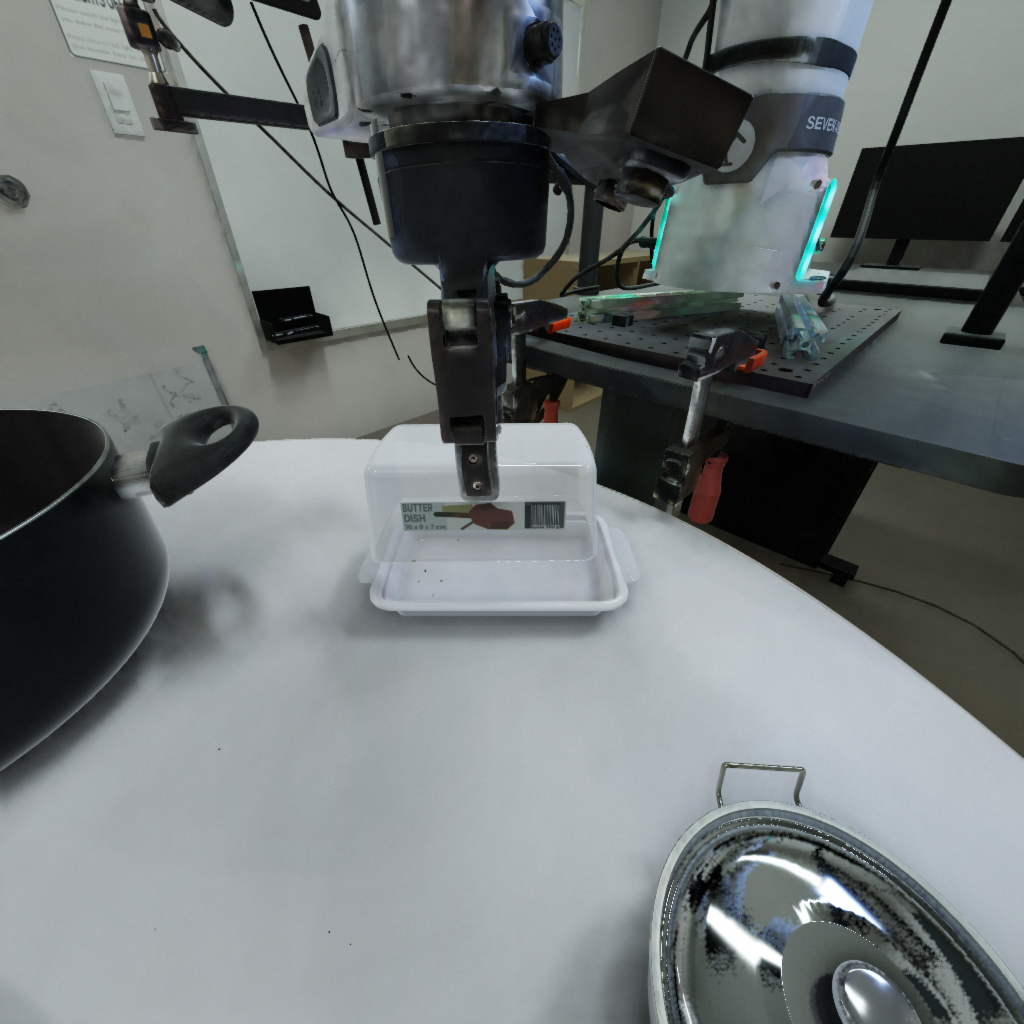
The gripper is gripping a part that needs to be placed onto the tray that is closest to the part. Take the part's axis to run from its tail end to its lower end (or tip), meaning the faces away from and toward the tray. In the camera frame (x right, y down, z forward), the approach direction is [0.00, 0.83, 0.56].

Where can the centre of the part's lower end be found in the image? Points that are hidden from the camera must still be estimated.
(486, 525)

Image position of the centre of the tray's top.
(500, 551)

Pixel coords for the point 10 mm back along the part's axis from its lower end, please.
(485, 513)

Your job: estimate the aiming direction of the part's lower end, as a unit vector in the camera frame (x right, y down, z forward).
[0.01, 0.86, 0.51]

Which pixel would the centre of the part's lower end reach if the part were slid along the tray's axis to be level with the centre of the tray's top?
(486, 533)

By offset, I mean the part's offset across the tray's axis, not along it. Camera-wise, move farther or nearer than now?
Nearer

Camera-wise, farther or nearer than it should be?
Farther

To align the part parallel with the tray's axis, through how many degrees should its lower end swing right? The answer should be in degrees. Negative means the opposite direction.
0

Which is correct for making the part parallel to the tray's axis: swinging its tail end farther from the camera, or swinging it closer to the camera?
closer

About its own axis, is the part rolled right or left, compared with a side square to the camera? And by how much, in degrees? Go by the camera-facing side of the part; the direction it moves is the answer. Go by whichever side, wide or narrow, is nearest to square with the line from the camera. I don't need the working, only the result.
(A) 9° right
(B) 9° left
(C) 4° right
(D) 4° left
D

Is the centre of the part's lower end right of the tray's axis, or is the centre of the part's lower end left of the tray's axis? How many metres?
0.0090 m left

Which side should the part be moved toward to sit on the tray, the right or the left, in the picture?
right

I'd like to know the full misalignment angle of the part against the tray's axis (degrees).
4
